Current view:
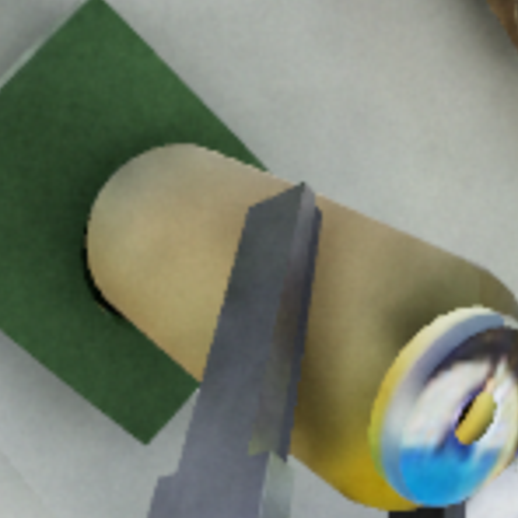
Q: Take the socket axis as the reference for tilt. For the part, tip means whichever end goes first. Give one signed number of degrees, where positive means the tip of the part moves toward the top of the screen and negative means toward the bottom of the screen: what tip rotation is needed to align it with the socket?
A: -5
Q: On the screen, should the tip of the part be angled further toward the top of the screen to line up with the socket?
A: No
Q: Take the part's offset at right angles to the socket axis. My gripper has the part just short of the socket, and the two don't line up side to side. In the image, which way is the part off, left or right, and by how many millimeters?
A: Left, 2.1 mm
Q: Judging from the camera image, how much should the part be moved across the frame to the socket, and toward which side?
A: 2.1 mm toward the right
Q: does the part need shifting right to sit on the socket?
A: yes
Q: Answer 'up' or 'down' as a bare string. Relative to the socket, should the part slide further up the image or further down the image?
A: down
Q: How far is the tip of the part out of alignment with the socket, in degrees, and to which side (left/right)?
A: 8 degrees, left
